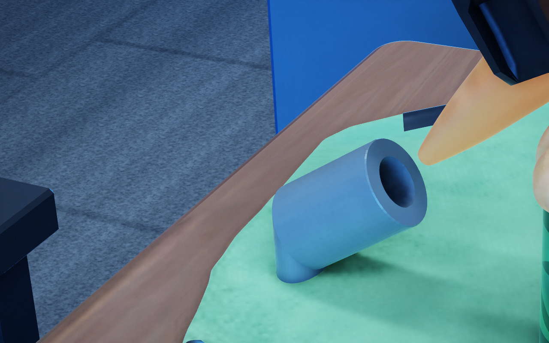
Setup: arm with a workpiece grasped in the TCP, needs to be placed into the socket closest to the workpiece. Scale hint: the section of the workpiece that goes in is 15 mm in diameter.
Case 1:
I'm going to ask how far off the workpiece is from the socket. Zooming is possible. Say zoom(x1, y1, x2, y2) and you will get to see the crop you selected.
zoom(319, 20, 549, 250)
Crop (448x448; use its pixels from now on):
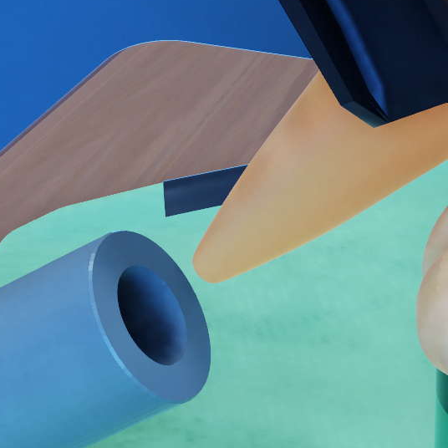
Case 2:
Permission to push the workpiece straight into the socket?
No. Swing the workpiece's tail end 13° down in the image, pivoting on its leading end. Shift the workpiece 2.9 mm down in the image and 1.7 mm closer to the camera. Then guide it straight in.
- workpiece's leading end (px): (201, 272)
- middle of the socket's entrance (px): (152, 315)
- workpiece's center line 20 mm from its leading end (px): (281, 203)
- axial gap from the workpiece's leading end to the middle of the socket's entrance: 11.4 mm
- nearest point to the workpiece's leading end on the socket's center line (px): (204, 290)
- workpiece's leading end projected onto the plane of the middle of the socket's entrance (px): (149, 297)
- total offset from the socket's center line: 3.4 mm
